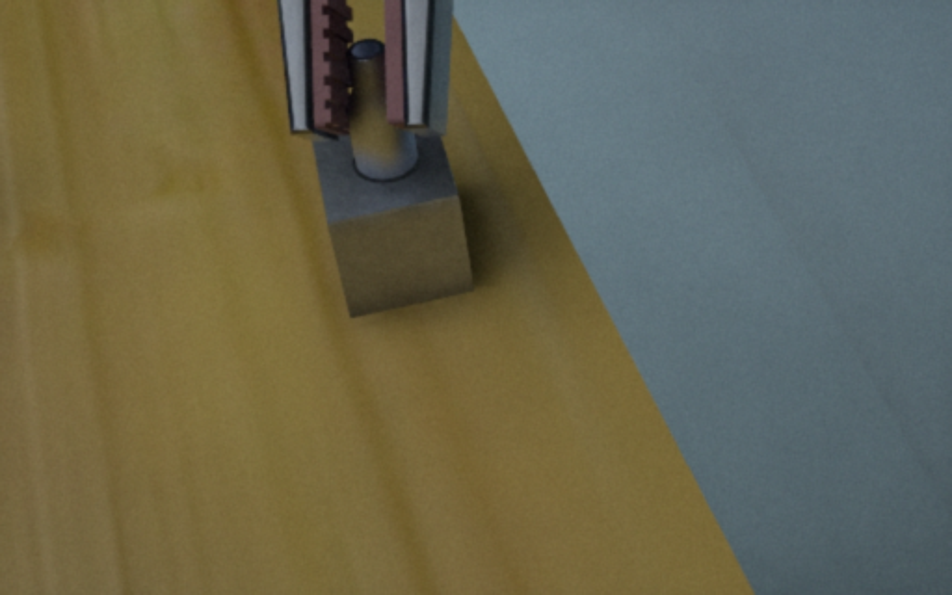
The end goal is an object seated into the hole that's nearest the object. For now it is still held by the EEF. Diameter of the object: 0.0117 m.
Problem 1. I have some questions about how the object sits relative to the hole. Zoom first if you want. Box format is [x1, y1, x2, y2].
[290, 0, 520, 230]
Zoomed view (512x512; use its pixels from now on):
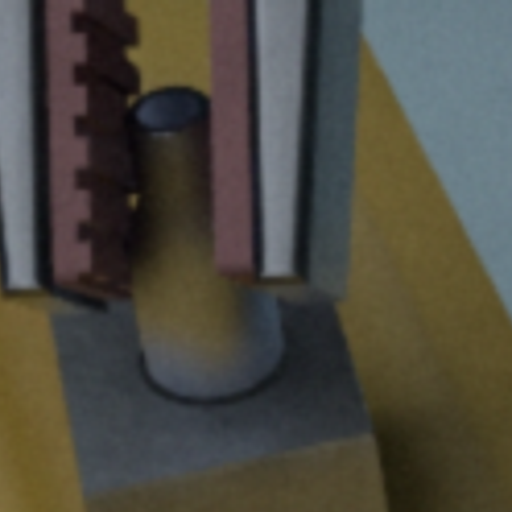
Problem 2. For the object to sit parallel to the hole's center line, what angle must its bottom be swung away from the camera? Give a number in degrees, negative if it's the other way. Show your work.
Bottom at (215, 356)
20 mm back along its center line: (178, 161)
If it were straight, that would be at (177, 166)
The difference has a component of 4.4 px away from the camera
At about 7.26 px/mm, that's 4.4 / 7.26 = 0.6 mm
Its top leans asin(0.6 / 20) = 2° that way, so its bottom points toward the camera
Answer: +2
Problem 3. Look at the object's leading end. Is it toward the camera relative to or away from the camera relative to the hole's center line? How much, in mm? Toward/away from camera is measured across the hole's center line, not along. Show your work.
Bottom at (215, 356), hole at (217, 353)
Gap along the axis ≈ 1.1 mm
Pushed straight in, it lands at (217, 366)
Its miss has a component of 12.4 px toward the camera
Scale that way ≈ 7.37 px/mm
Offset = 12.4 / 7.37 = 1.7 mm
Answer: toward, 1.7 mm
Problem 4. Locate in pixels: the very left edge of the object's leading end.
(147, 369)
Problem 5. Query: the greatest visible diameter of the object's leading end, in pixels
138 px
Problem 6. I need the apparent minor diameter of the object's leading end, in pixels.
83 px
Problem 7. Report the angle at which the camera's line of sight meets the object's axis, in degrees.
53°
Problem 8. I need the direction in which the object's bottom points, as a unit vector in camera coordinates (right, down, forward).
[0.11, 0.73, 0.68]
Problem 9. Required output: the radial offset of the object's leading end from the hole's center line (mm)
1.7 mm
